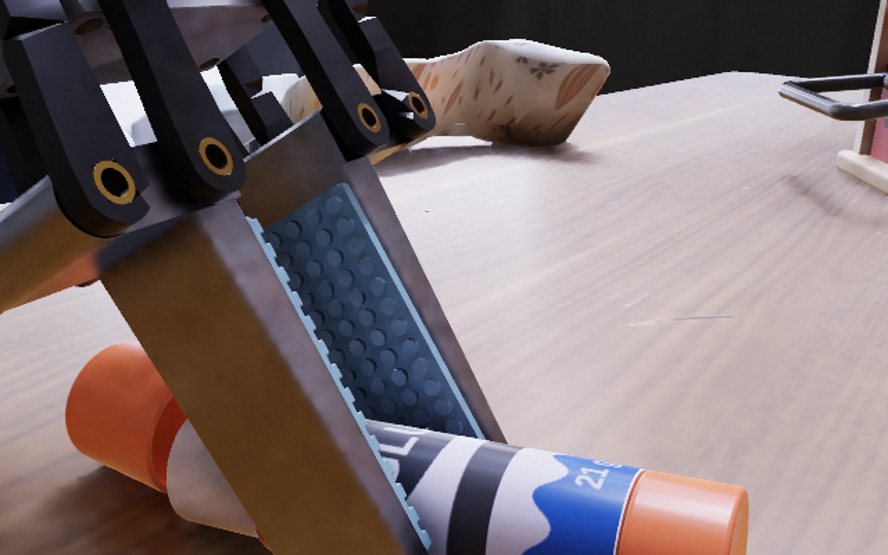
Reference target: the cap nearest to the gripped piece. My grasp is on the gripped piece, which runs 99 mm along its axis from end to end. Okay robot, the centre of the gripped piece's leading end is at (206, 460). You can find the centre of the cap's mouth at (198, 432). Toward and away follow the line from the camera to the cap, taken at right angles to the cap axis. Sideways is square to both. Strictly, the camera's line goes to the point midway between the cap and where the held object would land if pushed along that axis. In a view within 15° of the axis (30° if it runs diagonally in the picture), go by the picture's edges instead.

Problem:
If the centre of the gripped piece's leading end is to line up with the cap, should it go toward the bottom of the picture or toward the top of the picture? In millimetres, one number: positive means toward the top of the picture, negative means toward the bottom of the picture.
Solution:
+4.4
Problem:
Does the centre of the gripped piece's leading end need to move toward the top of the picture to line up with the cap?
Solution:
Yes
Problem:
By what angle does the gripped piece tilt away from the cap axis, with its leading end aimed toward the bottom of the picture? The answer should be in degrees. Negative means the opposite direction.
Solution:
+9
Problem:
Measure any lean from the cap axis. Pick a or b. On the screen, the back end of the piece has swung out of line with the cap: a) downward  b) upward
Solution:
b
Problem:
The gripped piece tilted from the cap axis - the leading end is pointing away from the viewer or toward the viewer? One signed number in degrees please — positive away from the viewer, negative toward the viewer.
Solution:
-4
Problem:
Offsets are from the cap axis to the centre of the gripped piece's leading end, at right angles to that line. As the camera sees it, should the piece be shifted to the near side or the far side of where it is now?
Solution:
the far side
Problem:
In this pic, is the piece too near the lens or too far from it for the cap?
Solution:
Too near
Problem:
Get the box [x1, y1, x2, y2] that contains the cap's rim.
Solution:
[152, 375, 239, 490]
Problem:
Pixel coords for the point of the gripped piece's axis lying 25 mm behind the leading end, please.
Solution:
(317, 484)
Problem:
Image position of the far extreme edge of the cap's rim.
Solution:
(233, 447)
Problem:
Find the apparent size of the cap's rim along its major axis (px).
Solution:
121
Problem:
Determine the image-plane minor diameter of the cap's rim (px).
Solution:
78
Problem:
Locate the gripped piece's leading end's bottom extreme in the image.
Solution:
(186, 520)
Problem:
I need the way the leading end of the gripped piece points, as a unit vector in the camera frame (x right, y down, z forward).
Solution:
[-0.91, -0.10, 0.41]
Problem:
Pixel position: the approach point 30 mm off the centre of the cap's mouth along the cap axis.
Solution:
(316, 480)
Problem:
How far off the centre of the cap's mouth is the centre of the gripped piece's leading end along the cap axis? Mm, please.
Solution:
5.8 mm
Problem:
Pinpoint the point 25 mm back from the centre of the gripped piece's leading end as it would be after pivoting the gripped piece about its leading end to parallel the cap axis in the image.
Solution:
(305, 503)
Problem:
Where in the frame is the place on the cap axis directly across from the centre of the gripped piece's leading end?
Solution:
(219, 441)
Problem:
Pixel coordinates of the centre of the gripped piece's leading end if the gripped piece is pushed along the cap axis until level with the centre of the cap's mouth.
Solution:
(184, 452)
